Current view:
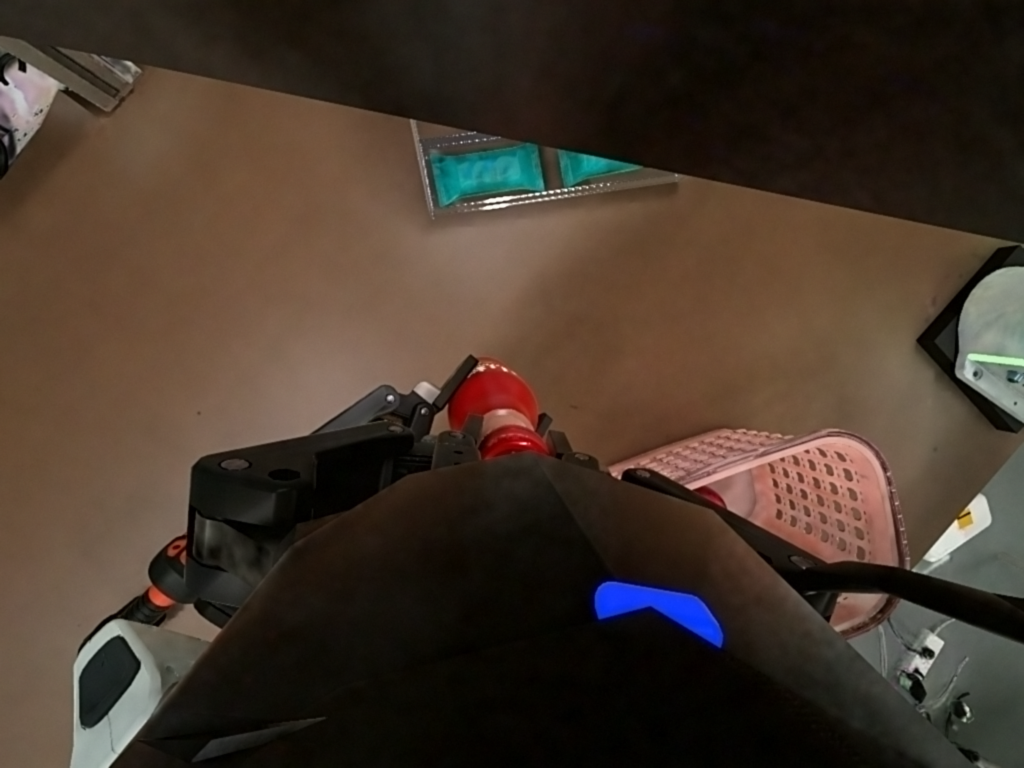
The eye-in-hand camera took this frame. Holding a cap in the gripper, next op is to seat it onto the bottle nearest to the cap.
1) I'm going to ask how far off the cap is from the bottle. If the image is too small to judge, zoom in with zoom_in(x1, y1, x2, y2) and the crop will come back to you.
zoom_in(450, 390, 580, 520)
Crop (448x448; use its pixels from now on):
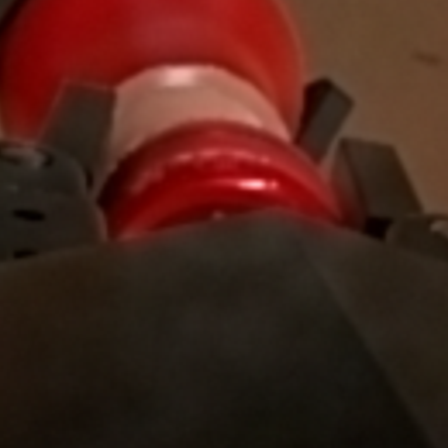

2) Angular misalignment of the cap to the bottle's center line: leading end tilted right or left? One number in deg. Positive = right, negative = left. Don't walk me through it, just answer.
5.1

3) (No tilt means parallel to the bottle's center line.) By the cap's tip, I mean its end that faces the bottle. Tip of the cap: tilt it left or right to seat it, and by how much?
Left by 5.1°

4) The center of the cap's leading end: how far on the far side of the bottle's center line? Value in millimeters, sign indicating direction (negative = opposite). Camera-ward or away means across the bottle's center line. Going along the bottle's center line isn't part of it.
0.6
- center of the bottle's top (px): (199, 215)
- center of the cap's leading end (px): (215, 240)
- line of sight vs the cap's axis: 17.8°
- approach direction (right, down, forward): [-0.11, -0.13, 0.98]
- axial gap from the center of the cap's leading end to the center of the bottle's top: 8.8 mm
